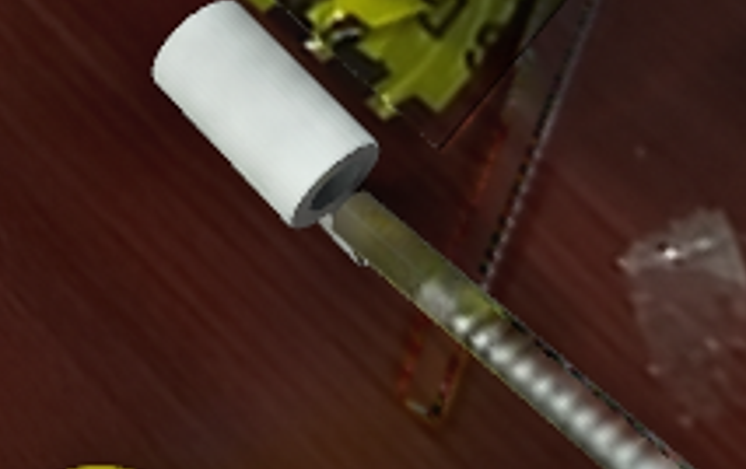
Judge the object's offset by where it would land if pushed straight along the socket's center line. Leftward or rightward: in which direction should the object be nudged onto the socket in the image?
Rightward
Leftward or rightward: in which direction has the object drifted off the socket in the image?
Leftward
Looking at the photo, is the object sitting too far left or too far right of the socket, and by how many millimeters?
Too far left, 1.1 mm
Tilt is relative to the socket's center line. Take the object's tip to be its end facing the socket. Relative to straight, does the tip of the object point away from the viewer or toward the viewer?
away
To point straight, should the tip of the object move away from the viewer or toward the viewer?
toward
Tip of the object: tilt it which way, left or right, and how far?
5.5° to the right
